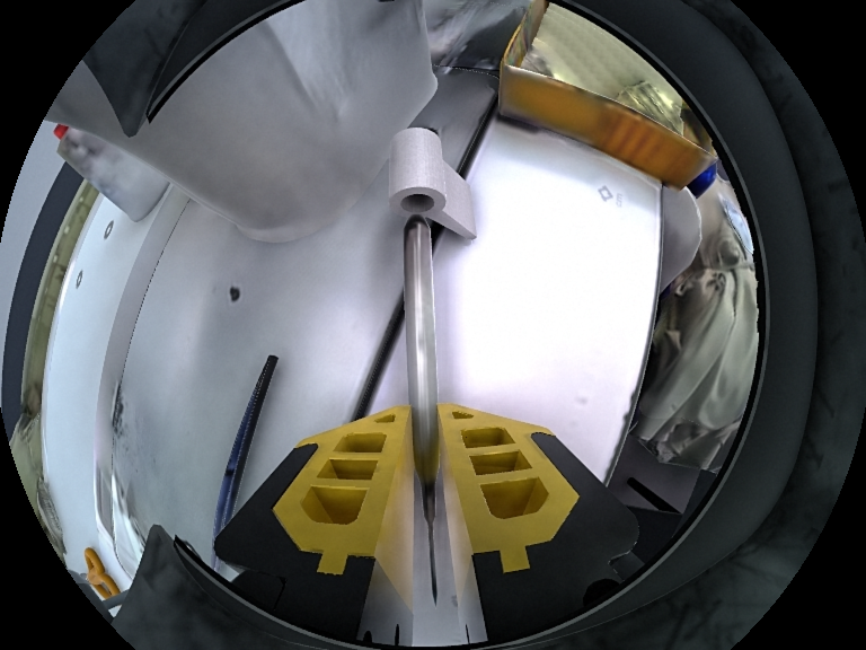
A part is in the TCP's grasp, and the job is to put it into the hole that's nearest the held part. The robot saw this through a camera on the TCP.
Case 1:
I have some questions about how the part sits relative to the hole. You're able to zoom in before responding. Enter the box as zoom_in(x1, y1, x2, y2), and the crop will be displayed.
zoom_in(350, 160, 510, 320)
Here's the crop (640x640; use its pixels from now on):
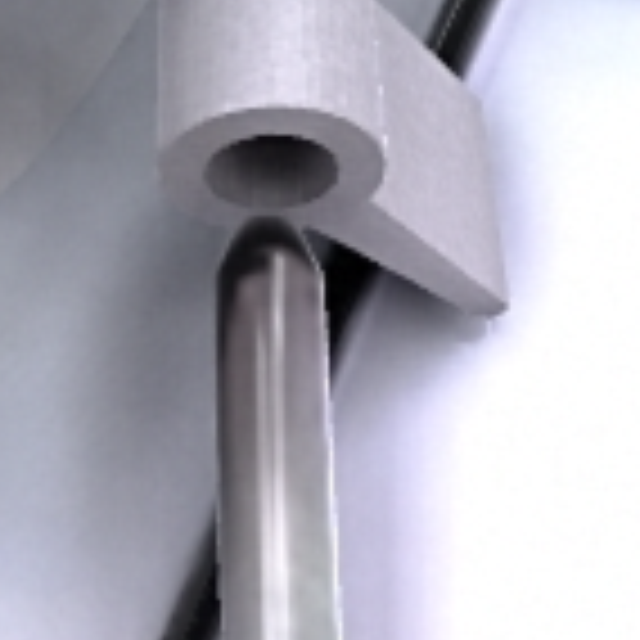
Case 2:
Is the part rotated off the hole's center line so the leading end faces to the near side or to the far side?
Near side
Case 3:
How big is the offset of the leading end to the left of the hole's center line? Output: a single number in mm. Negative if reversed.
0.7
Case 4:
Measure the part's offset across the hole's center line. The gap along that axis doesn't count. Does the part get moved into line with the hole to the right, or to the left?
right
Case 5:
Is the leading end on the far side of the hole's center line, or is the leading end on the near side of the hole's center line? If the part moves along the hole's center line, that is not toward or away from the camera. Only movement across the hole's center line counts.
Far side
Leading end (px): (266, 230)
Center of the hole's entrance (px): (272, 173)
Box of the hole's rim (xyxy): [204, 134, 339, 209]
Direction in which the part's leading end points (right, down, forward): [-0.05, -0.99, 0.12]
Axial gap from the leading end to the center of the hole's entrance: 3.2 mm
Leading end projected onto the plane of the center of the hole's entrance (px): (265, 200)
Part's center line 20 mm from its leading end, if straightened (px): (274, 439)
